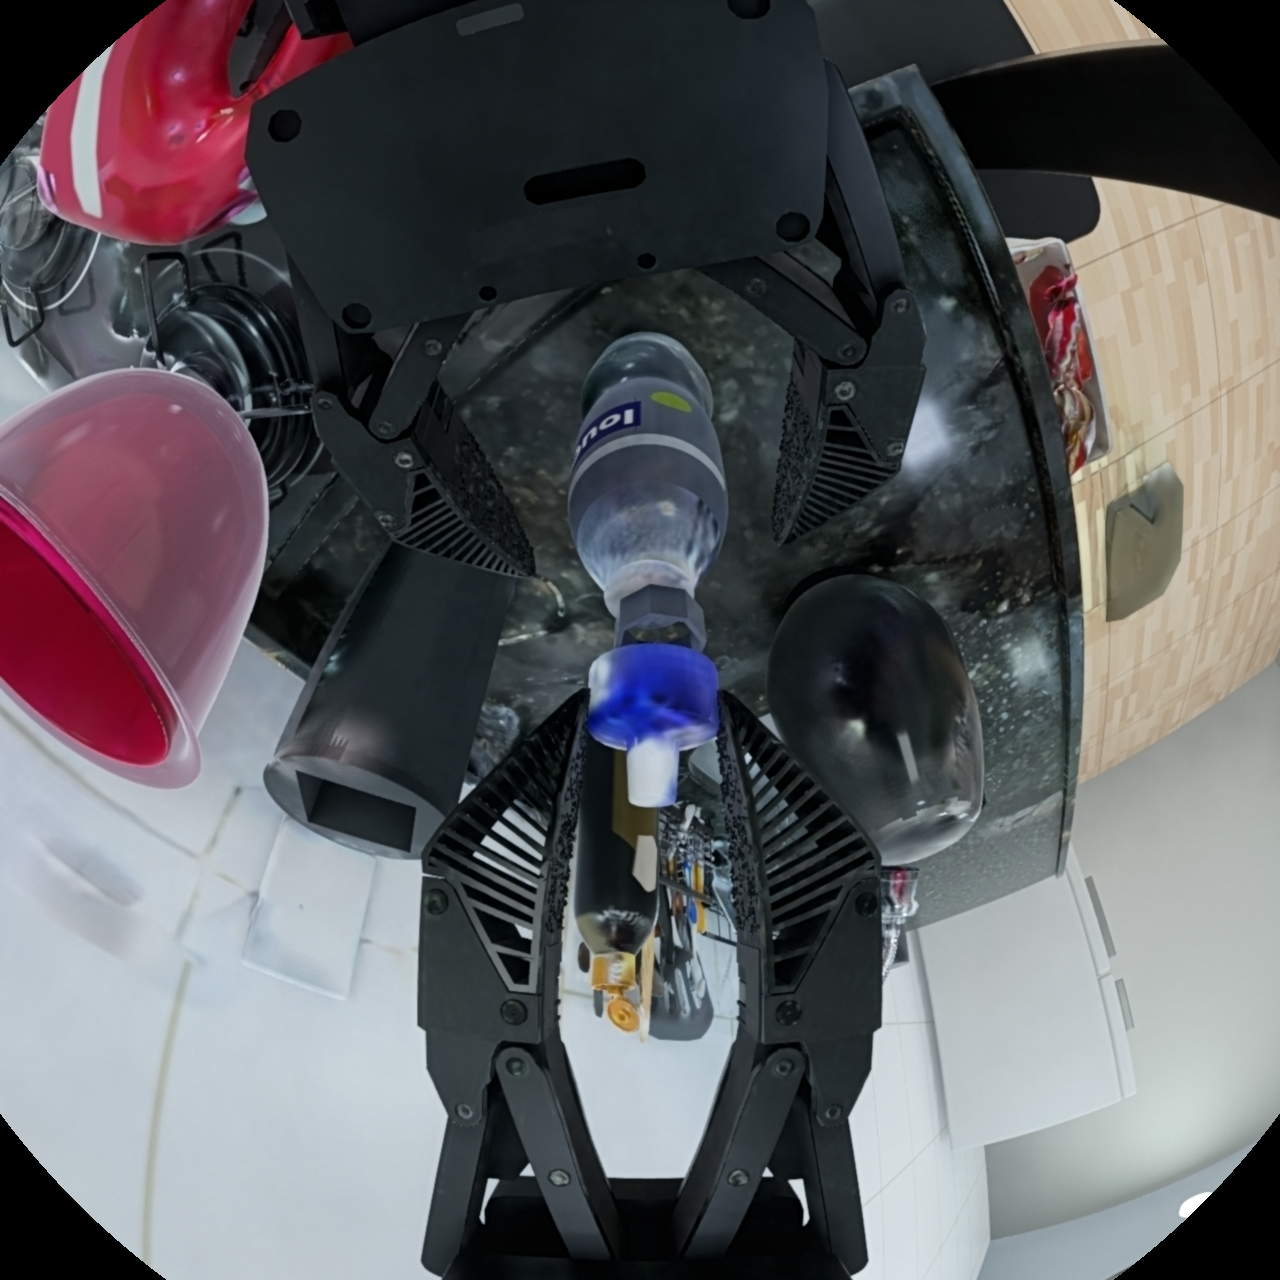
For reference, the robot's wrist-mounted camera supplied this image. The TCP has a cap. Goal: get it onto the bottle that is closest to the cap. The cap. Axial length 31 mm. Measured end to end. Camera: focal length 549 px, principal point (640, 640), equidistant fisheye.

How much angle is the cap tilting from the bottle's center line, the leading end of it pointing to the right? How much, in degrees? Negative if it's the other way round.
1

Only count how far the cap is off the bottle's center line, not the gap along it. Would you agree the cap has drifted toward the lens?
Yes

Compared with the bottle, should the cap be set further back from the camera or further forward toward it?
Further back

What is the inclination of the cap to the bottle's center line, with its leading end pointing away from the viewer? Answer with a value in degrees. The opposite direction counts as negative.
-16

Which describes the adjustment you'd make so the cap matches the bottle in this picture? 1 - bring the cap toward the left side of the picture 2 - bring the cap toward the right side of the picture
2

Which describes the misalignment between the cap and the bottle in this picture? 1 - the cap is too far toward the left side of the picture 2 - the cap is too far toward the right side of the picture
1
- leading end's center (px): (653, 673)
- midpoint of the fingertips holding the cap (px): (653, 687)
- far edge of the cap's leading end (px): (654, 698)
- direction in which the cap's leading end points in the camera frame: [0.02, -0.87, 0.50]
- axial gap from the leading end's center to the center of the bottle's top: 14.4 mm
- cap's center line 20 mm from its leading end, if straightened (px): (654, 742)
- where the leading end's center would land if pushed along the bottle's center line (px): (652, 631)
